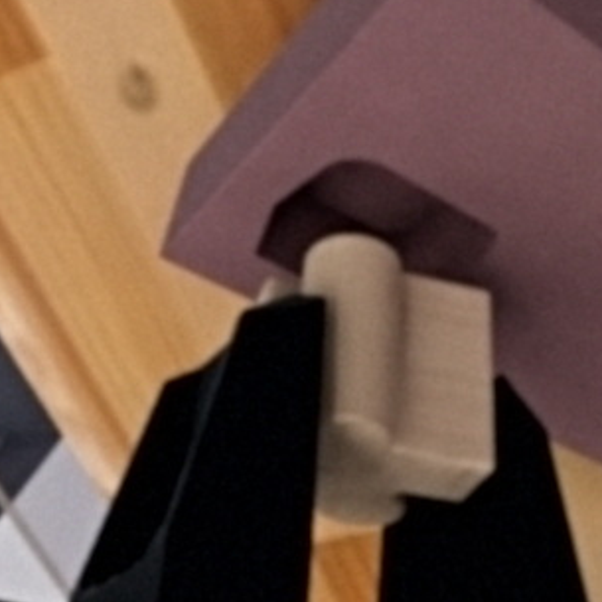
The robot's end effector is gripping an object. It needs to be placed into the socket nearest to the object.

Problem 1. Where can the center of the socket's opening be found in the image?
[371, 243]
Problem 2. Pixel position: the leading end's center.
[364, 306]
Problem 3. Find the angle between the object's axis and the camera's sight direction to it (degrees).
55°
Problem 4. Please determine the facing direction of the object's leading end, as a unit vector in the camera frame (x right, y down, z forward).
[0.04, -0.84, 0.54]
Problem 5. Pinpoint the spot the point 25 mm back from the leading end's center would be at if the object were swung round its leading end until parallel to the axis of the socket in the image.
[339, 472]
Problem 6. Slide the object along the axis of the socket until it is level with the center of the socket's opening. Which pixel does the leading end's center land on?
[373, 251]
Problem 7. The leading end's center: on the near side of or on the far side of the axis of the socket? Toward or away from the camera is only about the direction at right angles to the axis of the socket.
far side
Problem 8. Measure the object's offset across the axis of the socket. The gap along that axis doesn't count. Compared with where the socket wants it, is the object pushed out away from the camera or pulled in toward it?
Pushed out
